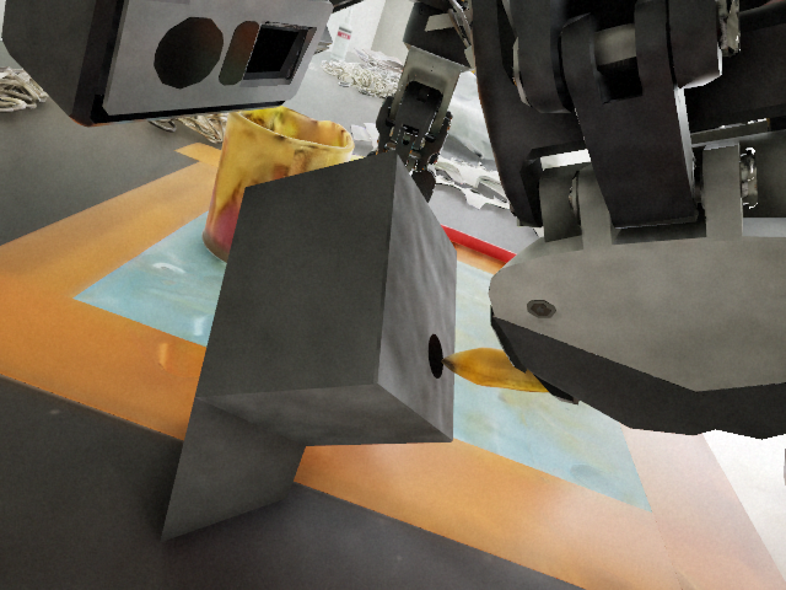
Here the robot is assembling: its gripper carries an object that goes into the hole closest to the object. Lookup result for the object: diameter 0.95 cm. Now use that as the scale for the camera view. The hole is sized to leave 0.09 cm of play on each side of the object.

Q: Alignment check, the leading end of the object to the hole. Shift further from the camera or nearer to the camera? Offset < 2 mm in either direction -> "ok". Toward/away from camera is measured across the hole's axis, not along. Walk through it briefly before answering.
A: Leading end at [441, 360], hole at [435, 356]
Gap along the axis ≈ 0.8 mm
Pushed straight in, it lands at [437, 360]
Its miss has a component of 1.5 px further from the camera
Scale that way ≈ 1.28 px/mm
Offset = 1.5 / 1.28 = 1.2 mm
Answer: ok
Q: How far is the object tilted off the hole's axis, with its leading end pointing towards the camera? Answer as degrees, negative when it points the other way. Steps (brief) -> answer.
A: If it were straight, the object would be seen about 71° from end-on
It's seen about 65° from end-on
Its back end leans 71 - 65 = 6° nearer to the camera, so its leading end points further from the camera
Answer: -6
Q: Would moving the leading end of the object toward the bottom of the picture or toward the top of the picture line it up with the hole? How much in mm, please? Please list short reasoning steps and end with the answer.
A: Leading end at [441, 360], hole at [435, 356]
Gap along the axis ≈ 0.8 mm
Pushed straight in, it lands at [437, 360]
Its miss has a component of 4.8 px toward the bottom of the picture
Scale that way ≈ 3.94 px/mm
Offset = 4.8 / 3.94 = 1.2 mm
Answer: Up, 1.2 mm
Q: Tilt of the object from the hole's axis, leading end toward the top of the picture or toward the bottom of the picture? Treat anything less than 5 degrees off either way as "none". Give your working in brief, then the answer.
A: Leading end at [441, 360]
20 mm back along its center line: [517, 371]
If it were straight, that would be at [519, 353]
The difference has a component of 17.4 px toward the bottom of the picture
At about 4.21 px/mm, that's 17.4 / 4.21 = 4.1 mm
Its back end leans asin(4.1 / 20) = 12° that way, so its leading end points toward the top of the picture
Answer: Up
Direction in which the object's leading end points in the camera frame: [-0.86, -0.07, 0.50]
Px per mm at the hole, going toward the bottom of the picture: 4.0
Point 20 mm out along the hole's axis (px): [514, 349]
